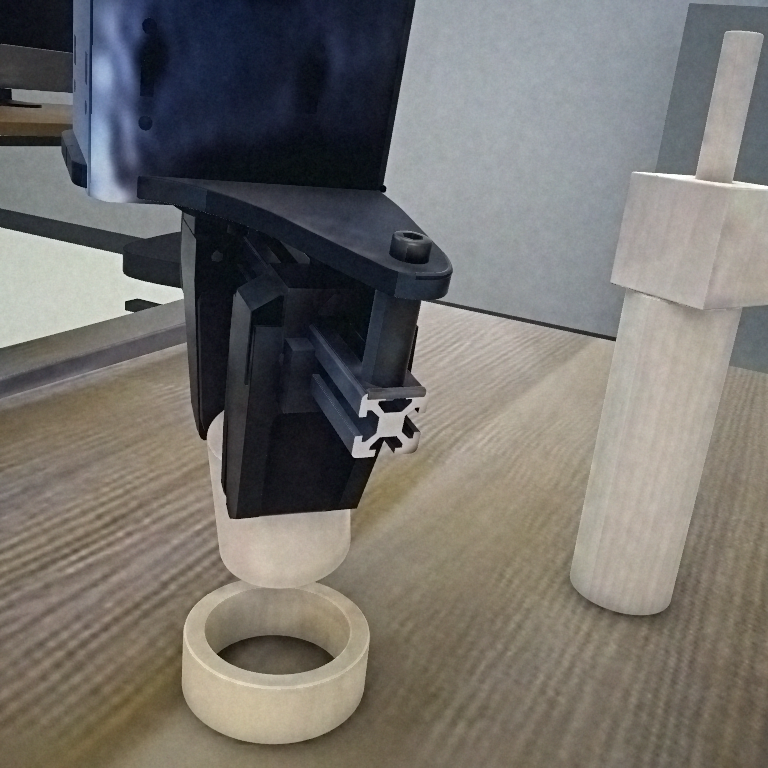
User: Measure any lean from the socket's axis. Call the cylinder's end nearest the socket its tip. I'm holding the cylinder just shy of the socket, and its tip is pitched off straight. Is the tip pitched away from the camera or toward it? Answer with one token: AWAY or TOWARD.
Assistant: AWAY
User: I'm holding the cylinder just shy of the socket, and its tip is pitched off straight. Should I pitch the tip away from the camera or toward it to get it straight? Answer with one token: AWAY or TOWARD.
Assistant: TOWARD
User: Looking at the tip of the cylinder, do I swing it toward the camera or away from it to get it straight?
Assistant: Toward
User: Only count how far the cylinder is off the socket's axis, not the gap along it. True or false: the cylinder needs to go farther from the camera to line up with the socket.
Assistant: False
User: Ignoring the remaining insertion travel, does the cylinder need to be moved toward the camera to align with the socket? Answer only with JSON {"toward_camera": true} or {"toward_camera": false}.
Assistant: {"toward_camera": true}
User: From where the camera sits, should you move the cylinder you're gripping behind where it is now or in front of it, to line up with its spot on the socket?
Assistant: In front
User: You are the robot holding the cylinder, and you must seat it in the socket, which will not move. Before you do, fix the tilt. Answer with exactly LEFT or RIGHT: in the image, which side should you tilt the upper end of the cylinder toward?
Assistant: RIGHT
